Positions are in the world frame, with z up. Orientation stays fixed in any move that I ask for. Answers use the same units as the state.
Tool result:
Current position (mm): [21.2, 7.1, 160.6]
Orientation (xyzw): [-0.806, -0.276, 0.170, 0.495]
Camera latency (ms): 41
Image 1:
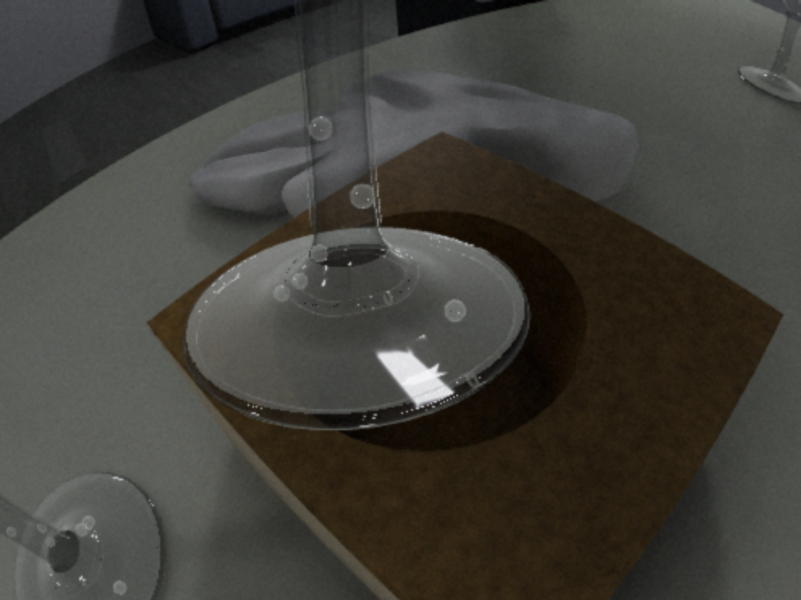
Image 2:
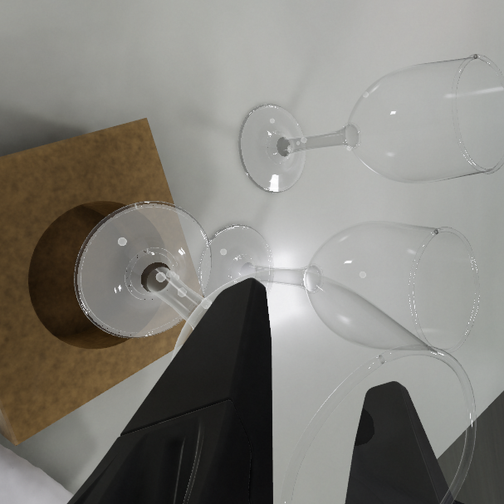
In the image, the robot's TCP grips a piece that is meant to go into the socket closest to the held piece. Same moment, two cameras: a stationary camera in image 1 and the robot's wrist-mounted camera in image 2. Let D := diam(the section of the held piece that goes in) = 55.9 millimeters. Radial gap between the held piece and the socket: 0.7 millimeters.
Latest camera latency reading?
41 ms

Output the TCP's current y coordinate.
7.1

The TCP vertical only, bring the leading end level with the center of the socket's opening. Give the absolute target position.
[21.2, 7.1, 152.6]

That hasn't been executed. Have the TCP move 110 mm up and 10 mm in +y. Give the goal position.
[21.2, 17.1, 270.6]
